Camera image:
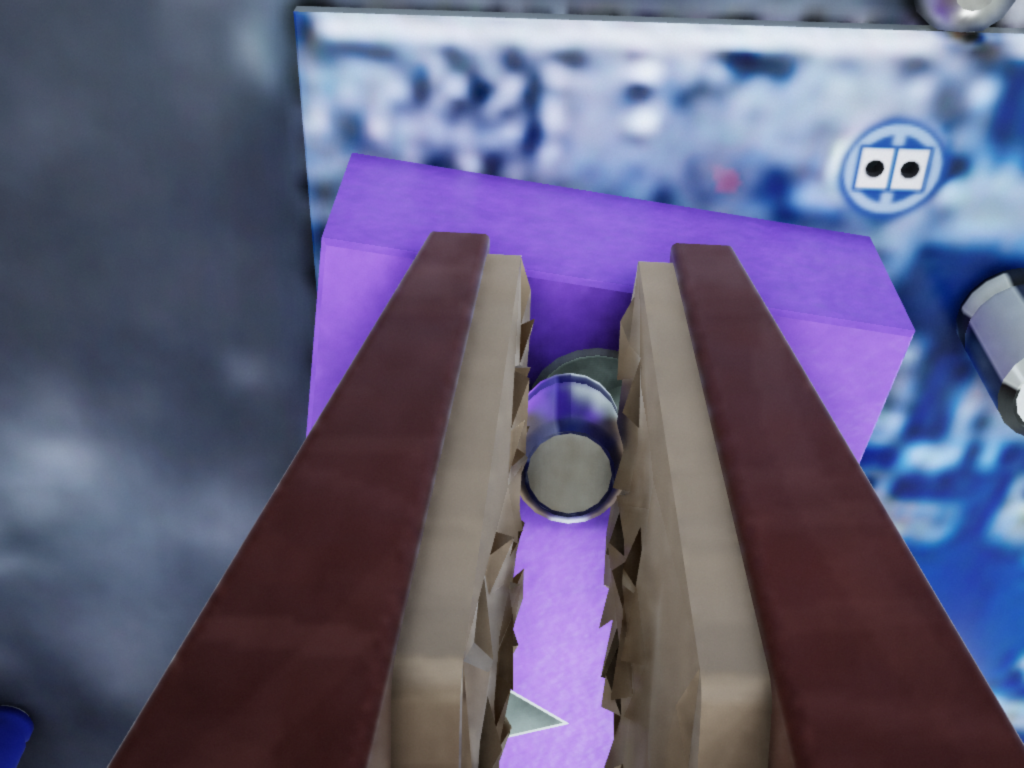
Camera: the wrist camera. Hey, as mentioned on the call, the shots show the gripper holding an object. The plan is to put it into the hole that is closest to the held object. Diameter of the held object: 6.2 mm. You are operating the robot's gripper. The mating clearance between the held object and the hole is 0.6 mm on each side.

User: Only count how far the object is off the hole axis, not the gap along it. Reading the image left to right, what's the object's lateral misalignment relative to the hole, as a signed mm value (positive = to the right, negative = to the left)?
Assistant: -1.7 mm
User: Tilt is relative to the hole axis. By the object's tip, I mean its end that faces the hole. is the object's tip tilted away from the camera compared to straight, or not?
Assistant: yes
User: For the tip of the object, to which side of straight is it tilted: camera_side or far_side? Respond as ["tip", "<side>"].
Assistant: ["tip", "far_side"]
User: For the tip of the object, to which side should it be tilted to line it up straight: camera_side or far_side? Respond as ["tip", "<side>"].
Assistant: ["tip", "camera_side"]
